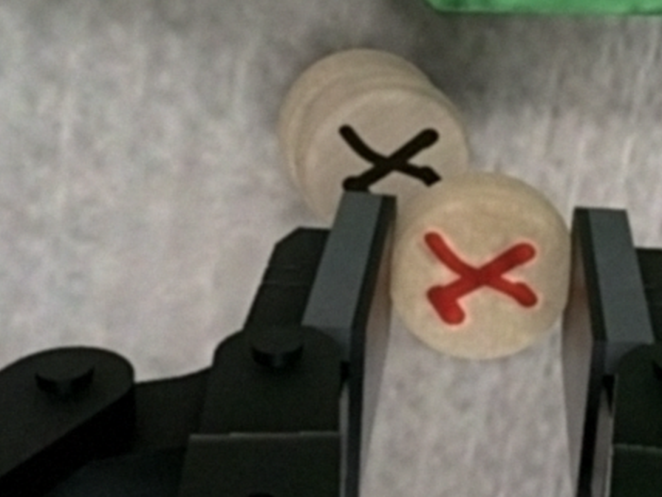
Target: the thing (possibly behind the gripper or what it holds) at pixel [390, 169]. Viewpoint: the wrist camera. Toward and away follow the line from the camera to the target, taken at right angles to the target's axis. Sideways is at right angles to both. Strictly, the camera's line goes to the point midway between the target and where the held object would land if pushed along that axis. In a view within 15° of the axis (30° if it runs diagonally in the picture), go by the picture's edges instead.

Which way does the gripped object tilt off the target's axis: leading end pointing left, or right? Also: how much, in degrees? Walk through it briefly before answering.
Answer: Leading end at [482, 248]
10 mm back along its center line: [480, 282]
If it were straight, that would be at [501, 278]
The difference has a component of 20.1 px left
At about 7.87 px/mm, that's 20.1 / 7.87 = 2.6 mm
Its tail end leans asin(2.6 / 10) = 15° that way, so its leading end points right
=> right, 15°

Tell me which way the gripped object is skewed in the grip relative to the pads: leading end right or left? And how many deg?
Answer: 0°

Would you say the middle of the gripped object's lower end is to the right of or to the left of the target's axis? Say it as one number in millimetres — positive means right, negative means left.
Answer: 5.2

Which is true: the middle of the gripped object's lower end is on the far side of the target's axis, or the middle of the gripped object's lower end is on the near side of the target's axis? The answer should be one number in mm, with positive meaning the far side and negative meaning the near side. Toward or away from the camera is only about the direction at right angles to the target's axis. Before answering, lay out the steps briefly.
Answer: Leading end at [482, 248], target at [390, 169]
Gap along the axis ≈ 13.8 mm
Pushed straight on, it lands at [458, 211]
Its miss has a component of 70.9 px to the far side
Scale that way ≈ 6.41 px/mm
Offset = 70.9 / 6.41 = 11.1 mm
=> 11.1

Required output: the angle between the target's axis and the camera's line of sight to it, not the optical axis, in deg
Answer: 23°

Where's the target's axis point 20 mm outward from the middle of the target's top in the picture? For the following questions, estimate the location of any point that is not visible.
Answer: [420, 222]
